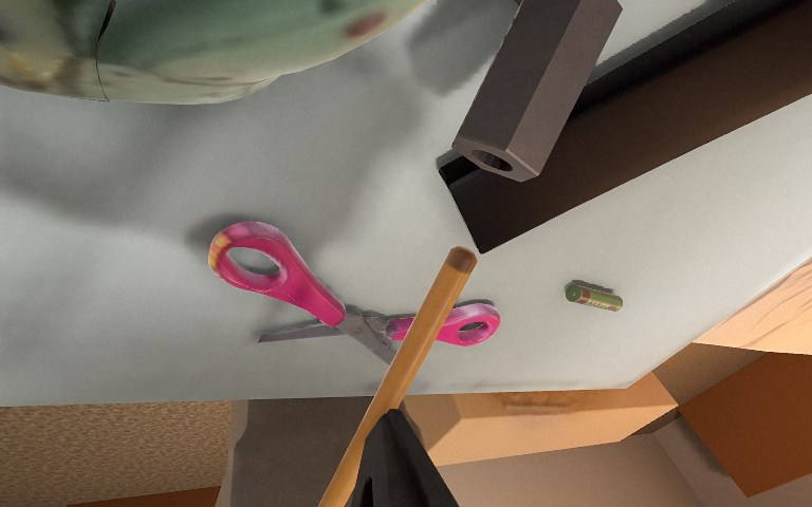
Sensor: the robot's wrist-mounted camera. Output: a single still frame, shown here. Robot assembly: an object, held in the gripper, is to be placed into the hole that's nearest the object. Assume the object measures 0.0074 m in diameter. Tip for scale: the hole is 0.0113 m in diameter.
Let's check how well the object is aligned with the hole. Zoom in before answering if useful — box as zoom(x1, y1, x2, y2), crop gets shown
zoom(350, 70, 640, 360)
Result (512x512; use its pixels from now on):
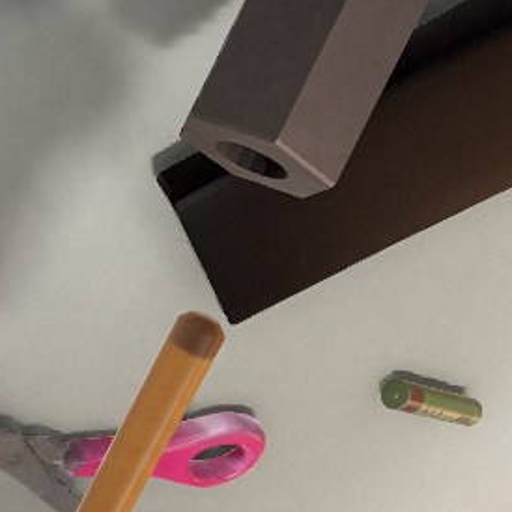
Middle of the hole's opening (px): [250, 160]
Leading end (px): [205, 318]
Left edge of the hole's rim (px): [213, 144]
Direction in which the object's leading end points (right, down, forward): [0.40, -0.86, -0.31]
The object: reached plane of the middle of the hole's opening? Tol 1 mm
No
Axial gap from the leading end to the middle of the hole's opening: 23.0 mm
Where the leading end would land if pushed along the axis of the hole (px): [280, 169]
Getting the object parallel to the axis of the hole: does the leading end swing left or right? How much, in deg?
1° left
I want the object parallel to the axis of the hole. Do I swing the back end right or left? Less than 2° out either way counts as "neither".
neither
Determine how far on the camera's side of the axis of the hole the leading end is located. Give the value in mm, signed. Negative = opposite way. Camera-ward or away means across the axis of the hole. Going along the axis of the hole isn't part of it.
2.0
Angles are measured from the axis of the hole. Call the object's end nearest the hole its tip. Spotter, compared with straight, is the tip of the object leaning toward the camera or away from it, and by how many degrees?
Toward the camera, 15°
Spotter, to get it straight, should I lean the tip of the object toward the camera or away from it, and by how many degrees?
Away from the camera, 15°
